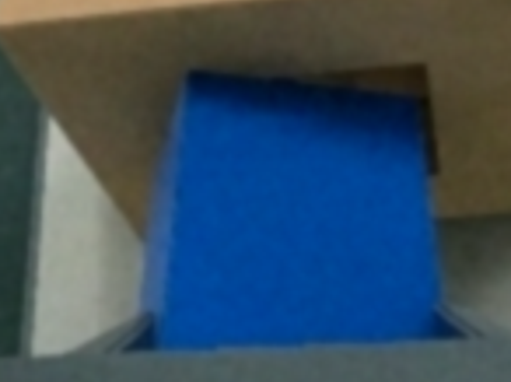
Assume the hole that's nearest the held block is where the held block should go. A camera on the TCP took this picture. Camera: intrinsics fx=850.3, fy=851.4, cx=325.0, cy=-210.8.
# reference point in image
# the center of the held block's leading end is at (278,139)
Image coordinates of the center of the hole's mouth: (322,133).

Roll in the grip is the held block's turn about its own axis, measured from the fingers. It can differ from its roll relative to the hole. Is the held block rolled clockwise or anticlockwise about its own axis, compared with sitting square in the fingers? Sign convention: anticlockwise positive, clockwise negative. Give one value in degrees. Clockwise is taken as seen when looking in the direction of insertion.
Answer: -14
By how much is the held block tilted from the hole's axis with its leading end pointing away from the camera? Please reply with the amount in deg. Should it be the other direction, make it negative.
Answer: 0
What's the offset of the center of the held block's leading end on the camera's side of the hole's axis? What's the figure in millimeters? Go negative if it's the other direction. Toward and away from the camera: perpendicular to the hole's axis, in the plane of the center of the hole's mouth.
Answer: -0.7
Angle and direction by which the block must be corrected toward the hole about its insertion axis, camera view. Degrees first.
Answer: 24° counterclockwise
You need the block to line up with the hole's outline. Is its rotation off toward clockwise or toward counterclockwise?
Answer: It's off toward clockwise.
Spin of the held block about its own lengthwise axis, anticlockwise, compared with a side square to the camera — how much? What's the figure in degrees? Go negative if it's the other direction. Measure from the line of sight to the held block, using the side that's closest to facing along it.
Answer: -13
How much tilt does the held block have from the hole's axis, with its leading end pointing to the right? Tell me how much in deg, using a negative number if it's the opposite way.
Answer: -1
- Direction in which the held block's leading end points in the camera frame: [-0.03, -0.65, 0.76]
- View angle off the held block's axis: 63°
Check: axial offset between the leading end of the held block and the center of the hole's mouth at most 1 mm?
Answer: Yes
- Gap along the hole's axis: 0.8 mm
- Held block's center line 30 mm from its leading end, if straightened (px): (275,304)
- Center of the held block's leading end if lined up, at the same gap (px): (322,137)
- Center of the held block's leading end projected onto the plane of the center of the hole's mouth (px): (278,135)
